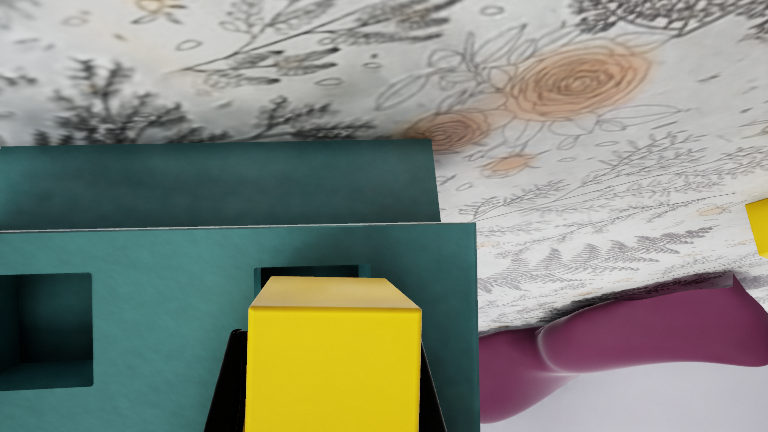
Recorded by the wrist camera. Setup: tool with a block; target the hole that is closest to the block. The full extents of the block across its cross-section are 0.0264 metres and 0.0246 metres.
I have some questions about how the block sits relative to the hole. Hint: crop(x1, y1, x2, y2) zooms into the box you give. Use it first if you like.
crop(200, 152, 480, 432)
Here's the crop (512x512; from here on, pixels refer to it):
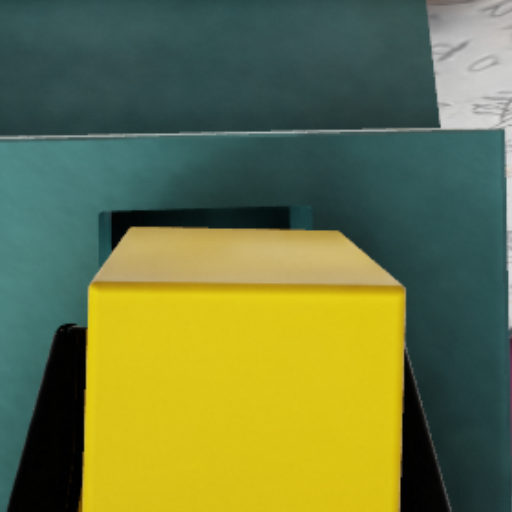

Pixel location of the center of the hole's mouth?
(208, 308)

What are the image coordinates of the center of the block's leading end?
(232, 326)

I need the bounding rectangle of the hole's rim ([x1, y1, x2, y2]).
[98, 205, 315, 413]

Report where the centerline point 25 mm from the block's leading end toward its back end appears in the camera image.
(238, 368)

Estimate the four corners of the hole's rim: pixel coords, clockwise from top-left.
(98, 211), (311, 205), (315, 402), (101, 413)

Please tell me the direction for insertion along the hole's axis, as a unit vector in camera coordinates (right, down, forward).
[-0.14, 0.01, 0.99]

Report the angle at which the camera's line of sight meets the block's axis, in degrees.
10

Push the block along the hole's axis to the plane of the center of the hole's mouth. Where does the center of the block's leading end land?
(230, 318)

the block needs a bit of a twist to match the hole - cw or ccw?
ccw

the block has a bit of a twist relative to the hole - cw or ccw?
cw

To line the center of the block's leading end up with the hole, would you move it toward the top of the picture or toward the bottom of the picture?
up

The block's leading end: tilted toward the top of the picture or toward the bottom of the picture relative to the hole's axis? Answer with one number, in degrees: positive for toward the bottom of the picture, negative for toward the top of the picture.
0
